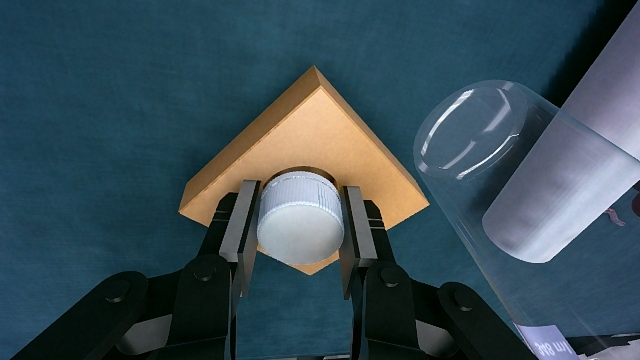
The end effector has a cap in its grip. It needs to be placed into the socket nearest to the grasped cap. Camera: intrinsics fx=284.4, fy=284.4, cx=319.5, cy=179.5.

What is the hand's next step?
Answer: Swing the cap's back end 6 deg to the right and 8 deg away from the viewer, pivoting on its leading end. Shift the cap 2 mm away from the viewer. Then guide it straight in.
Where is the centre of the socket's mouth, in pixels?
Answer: (300,197)
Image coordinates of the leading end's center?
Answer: (300,204)
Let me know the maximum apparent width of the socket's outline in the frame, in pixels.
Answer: 80 px
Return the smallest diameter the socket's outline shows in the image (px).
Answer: 56 px
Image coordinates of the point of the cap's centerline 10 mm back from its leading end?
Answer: (300,221)
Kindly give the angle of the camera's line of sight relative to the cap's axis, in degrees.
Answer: 39 deg
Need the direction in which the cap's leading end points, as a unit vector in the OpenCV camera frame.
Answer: [-0.03, -0.56, 0.83]
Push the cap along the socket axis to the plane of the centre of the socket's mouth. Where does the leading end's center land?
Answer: (299,193)
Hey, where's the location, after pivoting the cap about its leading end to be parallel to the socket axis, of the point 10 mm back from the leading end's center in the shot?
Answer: (303,223)
